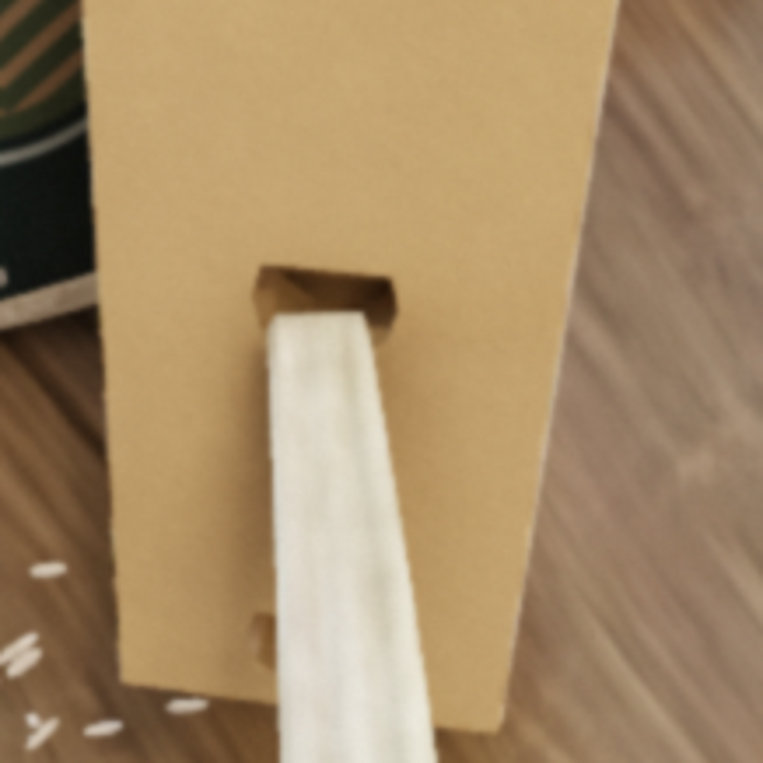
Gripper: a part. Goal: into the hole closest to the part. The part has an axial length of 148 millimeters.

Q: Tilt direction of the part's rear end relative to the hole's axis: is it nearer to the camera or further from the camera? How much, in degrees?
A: further, 1°
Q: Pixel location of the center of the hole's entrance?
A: [323, 315]
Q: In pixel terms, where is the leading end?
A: [317, 328]
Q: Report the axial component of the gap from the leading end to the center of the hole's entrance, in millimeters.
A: 2.9 mm
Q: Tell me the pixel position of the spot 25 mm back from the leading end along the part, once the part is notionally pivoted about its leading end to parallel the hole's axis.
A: [270, 464]
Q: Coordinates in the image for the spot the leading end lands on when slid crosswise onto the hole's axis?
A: [319, 329]
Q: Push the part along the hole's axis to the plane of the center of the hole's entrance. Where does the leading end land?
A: [322, 314]
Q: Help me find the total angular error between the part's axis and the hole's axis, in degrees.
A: 15°
